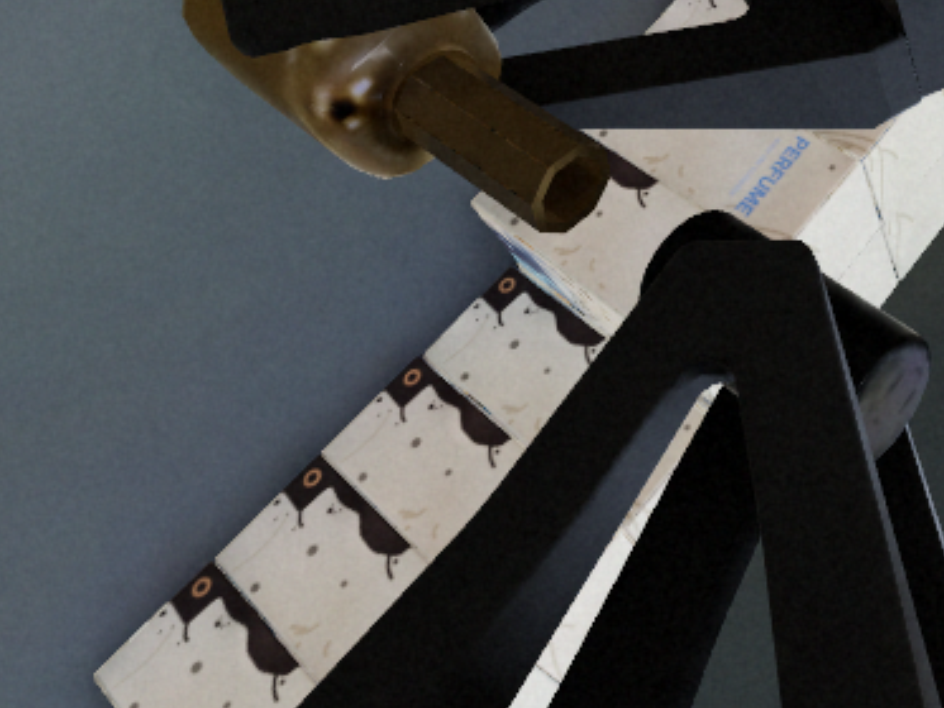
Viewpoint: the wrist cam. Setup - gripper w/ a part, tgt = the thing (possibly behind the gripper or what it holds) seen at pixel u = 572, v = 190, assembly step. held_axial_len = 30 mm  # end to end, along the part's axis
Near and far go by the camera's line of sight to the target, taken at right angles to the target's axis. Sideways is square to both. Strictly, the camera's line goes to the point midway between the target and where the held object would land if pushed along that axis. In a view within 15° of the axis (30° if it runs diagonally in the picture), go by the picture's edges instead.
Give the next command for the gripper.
Swing the part's rear end 3° to the far side, pivoting on its leading end. Move the part 6.7 mm to the near side. Then push it straight on.
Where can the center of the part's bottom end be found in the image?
(687, 268)
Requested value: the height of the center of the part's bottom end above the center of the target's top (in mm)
14.6 mm
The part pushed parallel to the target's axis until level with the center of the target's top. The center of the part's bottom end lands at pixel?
(600, 209)
